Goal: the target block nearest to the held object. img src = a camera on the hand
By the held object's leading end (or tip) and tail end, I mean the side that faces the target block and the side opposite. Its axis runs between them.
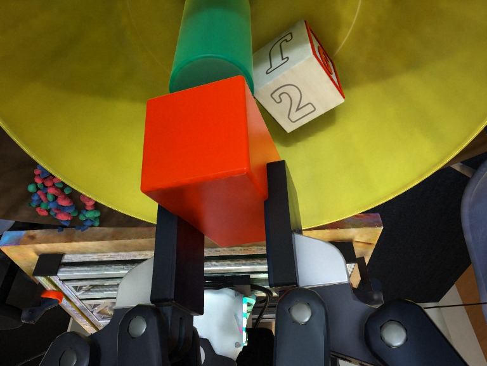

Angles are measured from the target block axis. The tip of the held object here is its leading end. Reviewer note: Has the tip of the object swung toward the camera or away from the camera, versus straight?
The tip has swung 15° toward the camera.
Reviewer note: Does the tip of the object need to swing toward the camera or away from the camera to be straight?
The tip needs to swing 15° away from the camera.
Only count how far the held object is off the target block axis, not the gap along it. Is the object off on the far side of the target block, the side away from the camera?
Yes
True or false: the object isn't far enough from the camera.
False
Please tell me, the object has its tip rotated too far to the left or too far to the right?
Too far to the left.
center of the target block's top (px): (211, 94)
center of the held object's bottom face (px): (228, 137)
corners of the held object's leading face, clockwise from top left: (145, 96), (242, 71), (285, 167), (218, 179)
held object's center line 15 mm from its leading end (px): (230, 177)
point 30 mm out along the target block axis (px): (208, 160)
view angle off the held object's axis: 58°
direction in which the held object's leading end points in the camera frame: [-0.06, -0.91, 0.42]
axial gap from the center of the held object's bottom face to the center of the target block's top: 8 mm
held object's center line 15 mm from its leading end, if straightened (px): (227, 170)
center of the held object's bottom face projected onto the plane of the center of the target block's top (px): (228, 121)
